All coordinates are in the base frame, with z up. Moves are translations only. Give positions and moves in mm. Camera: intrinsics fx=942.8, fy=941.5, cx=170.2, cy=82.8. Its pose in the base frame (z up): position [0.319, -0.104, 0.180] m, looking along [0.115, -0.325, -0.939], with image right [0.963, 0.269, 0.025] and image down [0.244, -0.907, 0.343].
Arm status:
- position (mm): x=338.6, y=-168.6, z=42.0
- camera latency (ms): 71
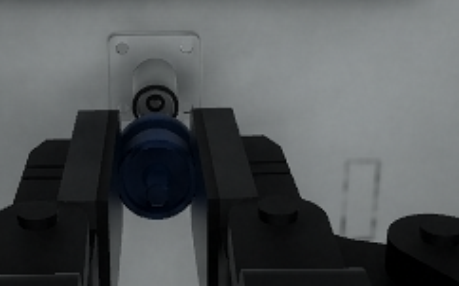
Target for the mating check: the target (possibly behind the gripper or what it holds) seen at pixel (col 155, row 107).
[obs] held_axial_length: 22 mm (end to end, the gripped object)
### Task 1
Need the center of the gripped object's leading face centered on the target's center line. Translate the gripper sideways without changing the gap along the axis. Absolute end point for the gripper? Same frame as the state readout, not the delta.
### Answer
x=337.2, y=-163.5, z=42.0
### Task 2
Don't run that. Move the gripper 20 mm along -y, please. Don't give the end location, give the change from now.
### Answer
x=0.0, y=-20.0, z=0.0
